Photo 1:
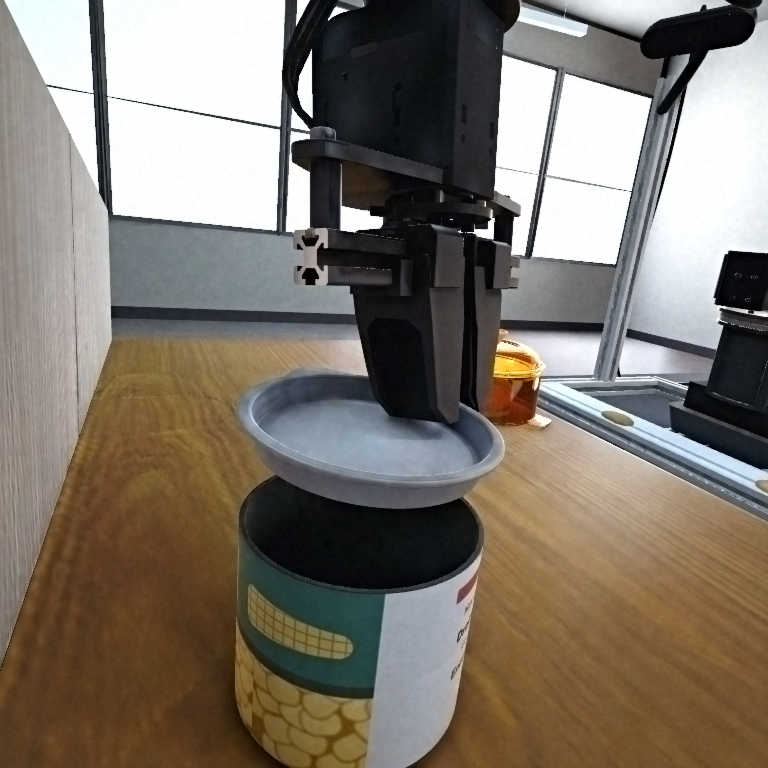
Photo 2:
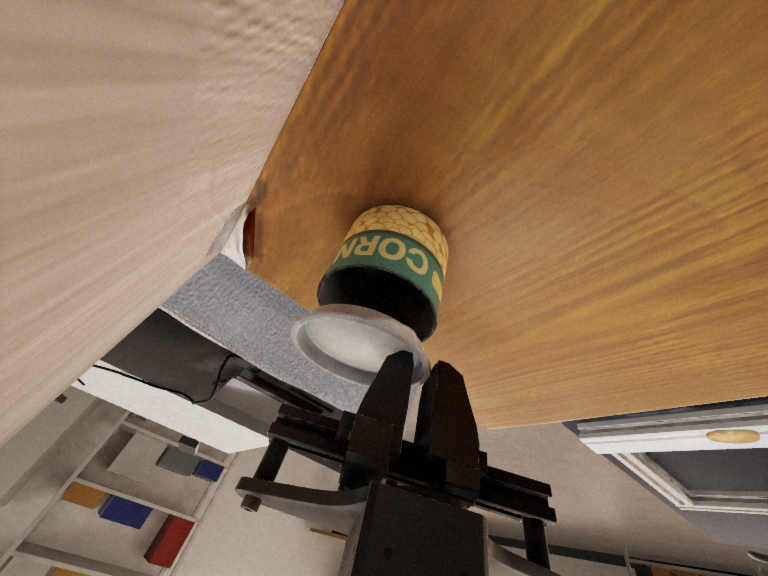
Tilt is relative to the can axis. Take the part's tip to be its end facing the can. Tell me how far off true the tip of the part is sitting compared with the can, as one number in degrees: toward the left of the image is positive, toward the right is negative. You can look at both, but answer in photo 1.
4°

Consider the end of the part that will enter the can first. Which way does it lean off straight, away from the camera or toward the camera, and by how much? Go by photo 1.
Away from the camera, 2°
